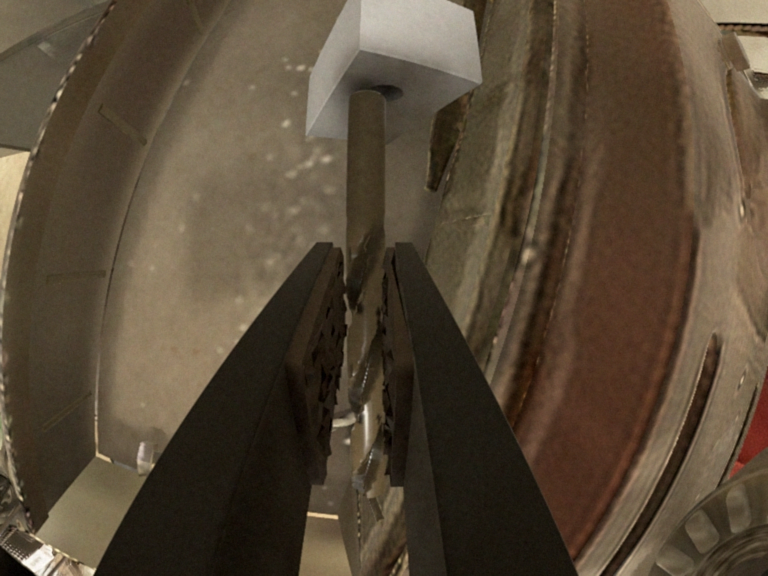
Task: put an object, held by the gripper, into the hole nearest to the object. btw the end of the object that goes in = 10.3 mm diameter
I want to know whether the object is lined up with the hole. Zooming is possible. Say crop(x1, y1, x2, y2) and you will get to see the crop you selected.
crop(260, 40, 450, 230)
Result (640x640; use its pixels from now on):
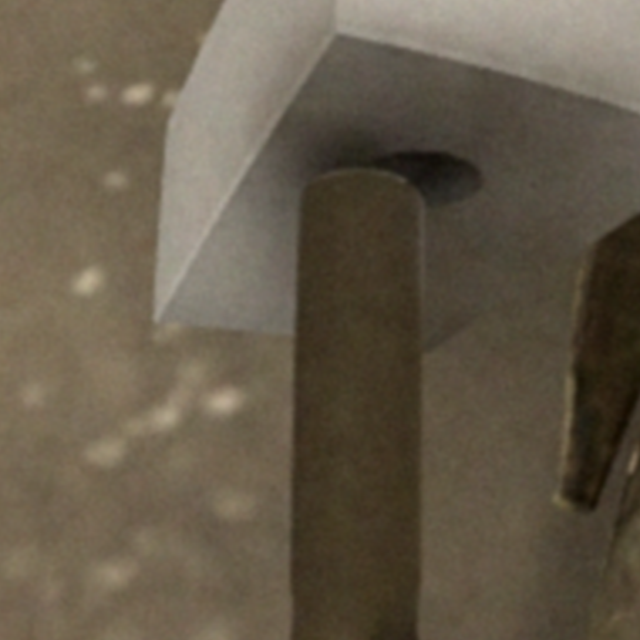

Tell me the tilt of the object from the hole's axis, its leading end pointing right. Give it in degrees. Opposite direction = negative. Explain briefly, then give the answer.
Leading end at (360, 193)
30 mm back along its center line: (356, 533)
If it were straight, that would be at (355, 534)
The difference has a component of 0.6 px right
At about 12.81 px/mm, that's 0.6 / 12.81 = 0.0 mm
Its tail end leans asin(0.0 / 30) = 0° that way
Final answer: 0

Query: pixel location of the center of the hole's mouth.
(419, 180)

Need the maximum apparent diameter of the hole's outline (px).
128

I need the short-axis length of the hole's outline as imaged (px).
58

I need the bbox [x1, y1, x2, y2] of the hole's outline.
[354, 150, 483, 207]

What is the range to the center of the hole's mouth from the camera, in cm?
10.2 cm

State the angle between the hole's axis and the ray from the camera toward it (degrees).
62

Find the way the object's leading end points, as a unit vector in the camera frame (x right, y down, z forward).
[0.00, -1.00, -0.07]

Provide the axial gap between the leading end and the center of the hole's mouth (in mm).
2.5

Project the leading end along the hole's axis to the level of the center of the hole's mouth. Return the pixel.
(360, 169)
